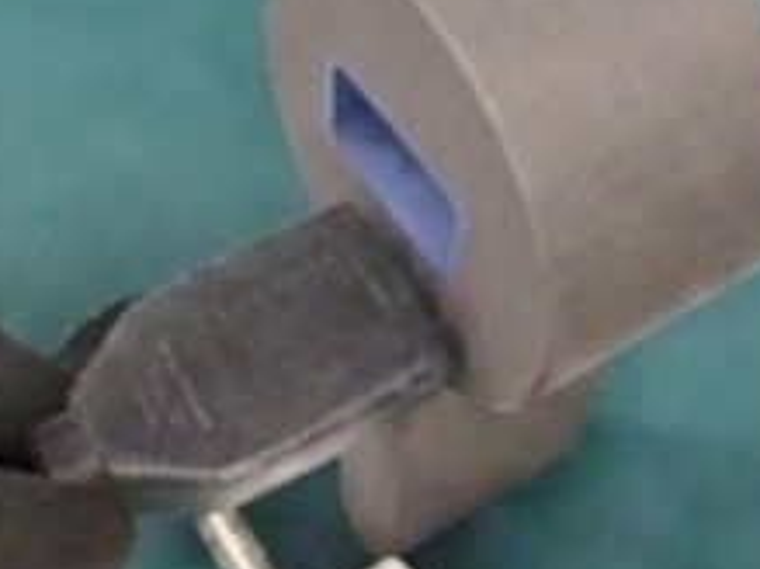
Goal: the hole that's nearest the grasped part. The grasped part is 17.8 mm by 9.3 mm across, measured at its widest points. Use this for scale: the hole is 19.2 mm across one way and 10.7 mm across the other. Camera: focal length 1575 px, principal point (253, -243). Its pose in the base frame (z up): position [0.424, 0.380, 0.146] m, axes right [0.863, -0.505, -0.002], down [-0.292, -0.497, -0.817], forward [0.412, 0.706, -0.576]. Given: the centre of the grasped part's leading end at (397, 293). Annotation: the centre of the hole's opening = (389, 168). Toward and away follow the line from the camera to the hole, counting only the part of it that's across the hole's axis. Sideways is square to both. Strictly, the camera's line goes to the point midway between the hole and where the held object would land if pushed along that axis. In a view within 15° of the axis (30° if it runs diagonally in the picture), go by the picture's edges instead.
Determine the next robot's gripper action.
Twist the grasped part 9 degrees anticlockwise, as seen from its rear end. Move the grasped part 10 mm toward the top of the picture and 6 mm nearer to the camera. Then slide it straight in.
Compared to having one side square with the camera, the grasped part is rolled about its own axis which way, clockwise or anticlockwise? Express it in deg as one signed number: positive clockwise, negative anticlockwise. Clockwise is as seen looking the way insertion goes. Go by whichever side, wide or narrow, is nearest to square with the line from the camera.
-19
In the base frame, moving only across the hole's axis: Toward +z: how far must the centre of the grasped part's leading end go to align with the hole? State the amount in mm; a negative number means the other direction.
10
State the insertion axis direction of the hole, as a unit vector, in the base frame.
[1.00, 0.00, 0.00]
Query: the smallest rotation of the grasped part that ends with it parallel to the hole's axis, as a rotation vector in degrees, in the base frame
[0, 1, 1]
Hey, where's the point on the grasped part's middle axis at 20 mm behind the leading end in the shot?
(202, 395)
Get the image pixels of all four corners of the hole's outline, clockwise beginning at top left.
(334, 57), (458, 205), (448, 284), (329, 135)
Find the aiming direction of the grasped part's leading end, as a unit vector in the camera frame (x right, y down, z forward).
[0.87, -0.30, 0.40]
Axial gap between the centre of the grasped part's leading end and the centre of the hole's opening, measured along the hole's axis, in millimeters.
2 mm
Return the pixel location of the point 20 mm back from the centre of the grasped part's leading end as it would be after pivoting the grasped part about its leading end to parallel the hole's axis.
(203, 395)
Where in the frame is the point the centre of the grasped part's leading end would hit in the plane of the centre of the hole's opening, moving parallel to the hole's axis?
(417, 283)
